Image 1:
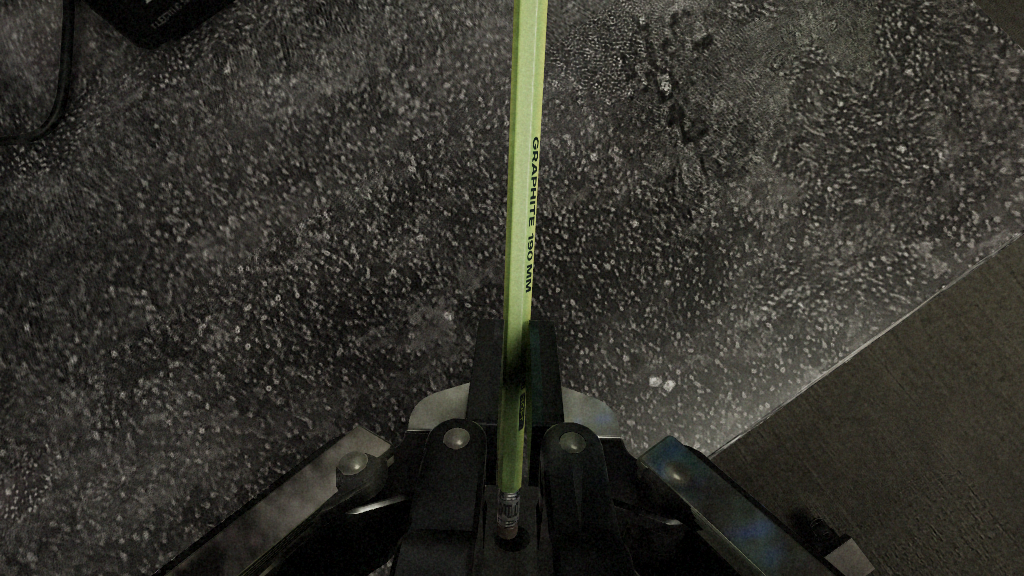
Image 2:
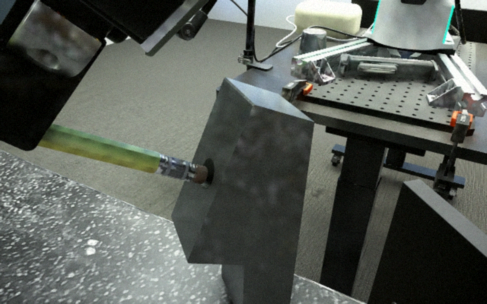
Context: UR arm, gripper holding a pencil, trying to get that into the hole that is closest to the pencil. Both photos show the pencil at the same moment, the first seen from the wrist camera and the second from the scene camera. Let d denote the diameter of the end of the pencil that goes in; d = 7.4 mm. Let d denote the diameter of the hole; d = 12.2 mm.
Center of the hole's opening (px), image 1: (512, 537)
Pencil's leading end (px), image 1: (507, 532)
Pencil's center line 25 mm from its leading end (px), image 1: (509, 470)
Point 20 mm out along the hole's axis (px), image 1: (515, 485)
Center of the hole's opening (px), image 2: (207, 173)
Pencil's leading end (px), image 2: (203, 175)
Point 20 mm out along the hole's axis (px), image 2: (156, 165)
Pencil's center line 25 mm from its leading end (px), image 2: (140, 159)
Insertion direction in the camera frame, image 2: [0.85, 0.18, 0.50]
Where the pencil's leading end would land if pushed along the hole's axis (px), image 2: (208, 176)
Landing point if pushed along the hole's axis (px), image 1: (506, 536)

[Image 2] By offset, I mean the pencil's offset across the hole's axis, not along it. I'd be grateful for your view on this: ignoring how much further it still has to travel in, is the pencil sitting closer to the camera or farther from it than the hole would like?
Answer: closer

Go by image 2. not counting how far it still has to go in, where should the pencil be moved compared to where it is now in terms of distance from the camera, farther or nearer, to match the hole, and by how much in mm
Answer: farther, 1 mm

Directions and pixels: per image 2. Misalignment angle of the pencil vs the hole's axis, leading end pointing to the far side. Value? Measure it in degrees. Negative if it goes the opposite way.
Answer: 3

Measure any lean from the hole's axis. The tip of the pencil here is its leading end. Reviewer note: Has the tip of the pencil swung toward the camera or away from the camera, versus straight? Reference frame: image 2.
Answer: The tip has swung 3° away from the camera.

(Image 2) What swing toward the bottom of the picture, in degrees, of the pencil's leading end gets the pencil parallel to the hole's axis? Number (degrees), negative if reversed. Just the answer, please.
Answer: -5

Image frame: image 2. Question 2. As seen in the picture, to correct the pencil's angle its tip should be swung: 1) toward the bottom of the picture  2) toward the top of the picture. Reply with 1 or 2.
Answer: 2

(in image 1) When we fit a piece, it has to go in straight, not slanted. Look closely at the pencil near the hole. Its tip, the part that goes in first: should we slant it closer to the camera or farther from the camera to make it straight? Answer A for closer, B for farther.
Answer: A

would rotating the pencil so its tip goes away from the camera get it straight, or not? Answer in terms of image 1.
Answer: no

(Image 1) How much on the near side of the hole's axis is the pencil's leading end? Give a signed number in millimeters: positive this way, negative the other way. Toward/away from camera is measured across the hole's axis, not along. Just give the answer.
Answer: 0
